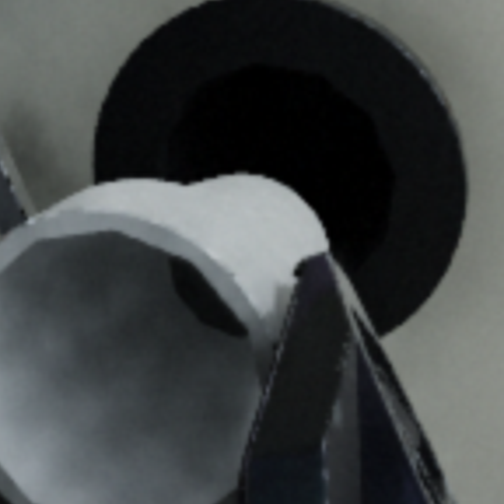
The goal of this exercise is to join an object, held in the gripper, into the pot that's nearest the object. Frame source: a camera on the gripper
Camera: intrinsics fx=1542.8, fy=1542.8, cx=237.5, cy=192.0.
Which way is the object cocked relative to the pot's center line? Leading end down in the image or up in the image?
Down

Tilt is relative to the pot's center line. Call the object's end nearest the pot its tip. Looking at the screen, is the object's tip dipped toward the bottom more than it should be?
Yes

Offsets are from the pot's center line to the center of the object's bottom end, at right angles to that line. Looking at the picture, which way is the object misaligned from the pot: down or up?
Down

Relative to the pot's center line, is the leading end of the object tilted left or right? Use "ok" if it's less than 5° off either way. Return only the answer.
ok

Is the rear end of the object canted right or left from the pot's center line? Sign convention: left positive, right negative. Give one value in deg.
1
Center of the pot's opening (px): [272, 183]
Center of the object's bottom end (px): [247, 257]
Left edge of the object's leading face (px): [164, 248]
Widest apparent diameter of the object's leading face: 175 px
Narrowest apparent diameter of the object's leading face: 160 px
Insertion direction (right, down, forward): [0.27, -0.30, 0.91]
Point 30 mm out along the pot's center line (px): [206, 264]
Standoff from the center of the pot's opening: 22.1 mm
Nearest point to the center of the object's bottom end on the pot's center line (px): [225, 240]
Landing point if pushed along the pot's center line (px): [292, 199]
